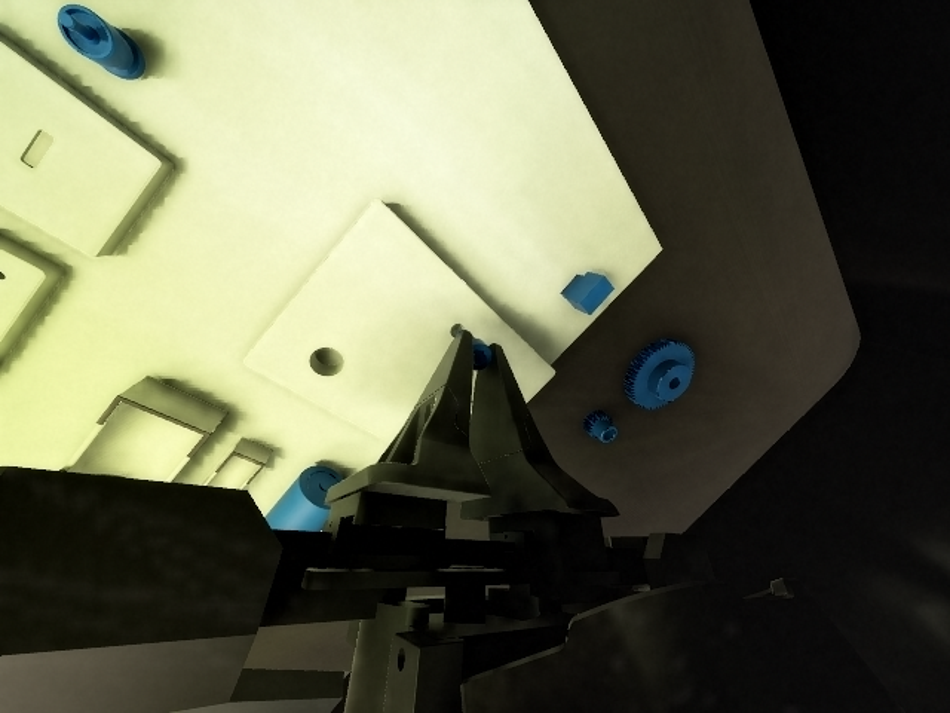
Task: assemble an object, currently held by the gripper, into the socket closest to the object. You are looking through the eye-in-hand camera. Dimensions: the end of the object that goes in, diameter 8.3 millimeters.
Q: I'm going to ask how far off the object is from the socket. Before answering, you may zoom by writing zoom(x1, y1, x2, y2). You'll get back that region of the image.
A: zoom(390, 240, 540, 390)
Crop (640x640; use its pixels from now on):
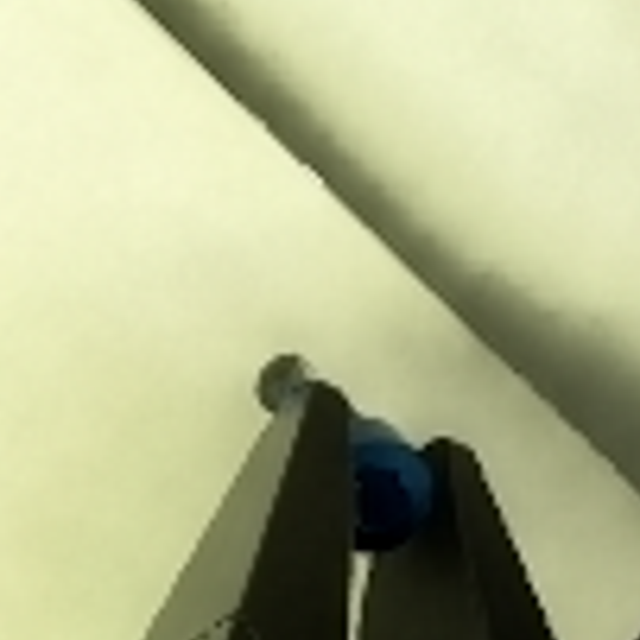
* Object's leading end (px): (311, 410)
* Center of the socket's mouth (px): (289, 386)
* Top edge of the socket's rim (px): (289, 354)
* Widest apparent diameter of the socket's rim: 66 px
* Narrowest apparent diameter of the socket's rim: 61 px
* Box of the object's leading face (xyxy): [278, 378, 345, 442]
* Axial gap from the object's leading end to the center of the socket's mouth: 20.1 mm
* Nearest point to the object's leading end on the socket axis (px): (327, 437)
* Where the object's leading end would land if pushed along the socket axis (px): (275, 361)

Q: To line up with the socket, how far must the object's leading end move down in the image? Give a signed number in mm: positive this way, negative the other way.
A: 3.7

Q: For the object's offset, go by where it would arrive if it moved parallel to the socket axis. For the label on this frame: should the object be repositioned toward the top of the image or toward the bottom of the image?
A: Bottom

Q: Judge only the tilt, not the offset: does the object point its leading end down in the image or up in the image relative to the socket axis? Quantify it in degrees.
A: 1 degree down

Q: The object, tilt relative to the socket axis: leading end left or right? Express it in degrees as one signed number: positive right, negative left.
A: 1

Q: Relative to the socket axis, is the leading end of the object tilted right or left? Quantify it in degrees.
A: 1 degree right
